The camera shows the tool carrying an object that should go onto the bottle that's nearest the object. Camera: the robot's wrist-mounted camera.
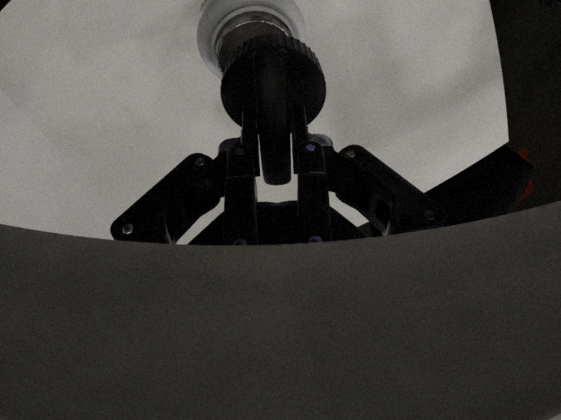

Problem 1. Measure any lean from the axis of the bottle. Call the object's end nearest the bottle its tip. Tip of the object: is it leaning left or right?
Right.
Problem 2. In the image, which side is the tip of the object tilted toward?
Right
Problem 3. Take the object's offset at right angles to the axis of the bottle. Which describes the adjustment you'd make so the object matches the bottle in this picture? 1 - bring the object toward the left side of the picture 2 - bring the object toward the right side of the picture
1
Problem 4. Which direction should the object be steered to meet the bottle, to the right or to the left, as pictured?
It should be steered to the left.
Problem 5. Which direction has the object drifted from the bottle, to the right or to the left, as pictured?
It has drifted to the right.
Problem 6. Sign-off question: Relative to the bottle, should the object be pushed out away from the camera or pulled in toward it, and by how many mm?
In toward the camera, 9.8 mm
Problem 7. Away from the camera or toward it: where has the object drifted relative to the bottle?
Away from it
